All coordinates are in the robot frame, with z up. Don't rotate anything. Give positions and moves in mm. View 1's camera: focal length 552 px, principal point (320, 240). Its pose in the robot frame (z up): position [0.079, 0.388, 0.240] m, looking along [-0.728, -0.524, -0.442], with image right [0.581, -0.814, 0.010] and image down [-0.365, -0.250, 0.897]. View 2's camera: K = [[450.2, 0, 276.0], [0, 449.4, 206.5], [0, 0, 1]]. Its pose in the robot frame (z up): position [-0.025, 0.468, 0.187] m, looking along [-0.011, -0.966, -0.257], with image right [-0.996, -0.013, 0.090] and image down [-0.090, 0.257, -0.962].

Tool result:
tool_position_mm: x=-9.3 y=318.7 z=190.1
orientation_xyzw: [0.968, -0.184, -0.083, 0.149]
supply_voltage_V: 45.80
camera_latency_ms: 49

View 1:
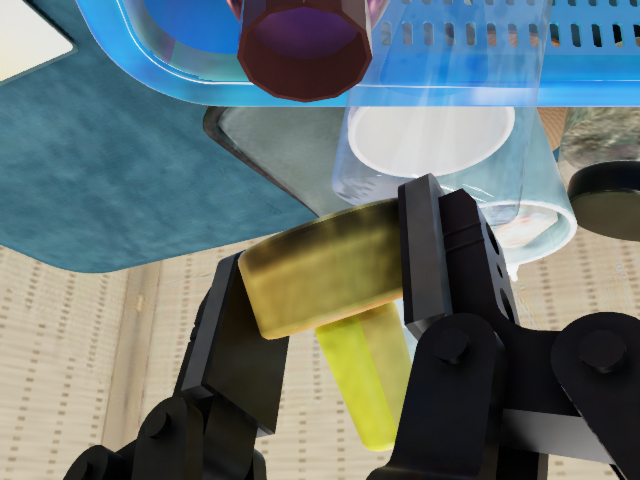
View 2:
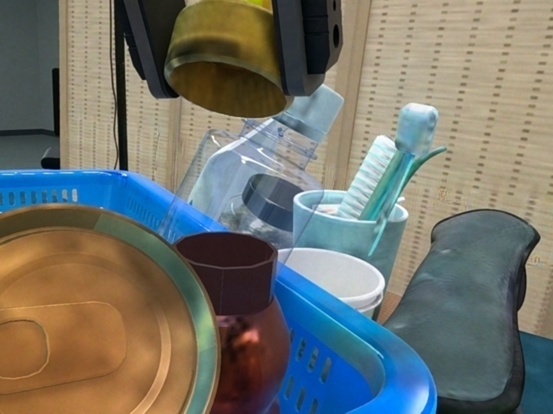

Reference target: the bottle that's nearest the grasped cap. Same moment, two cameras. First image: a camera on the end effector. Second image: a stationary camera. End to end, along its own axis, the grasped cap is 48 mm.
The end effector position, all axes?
x=-9.3 y=318.7 z=190.1
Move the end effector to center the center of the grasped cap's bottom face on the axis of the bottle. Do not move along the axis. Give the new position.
x=-11.8 y=322.5 z=190.1
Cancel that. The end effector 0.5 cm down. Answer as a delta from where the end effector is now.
x=0.0 y=0.0 z=-5.0
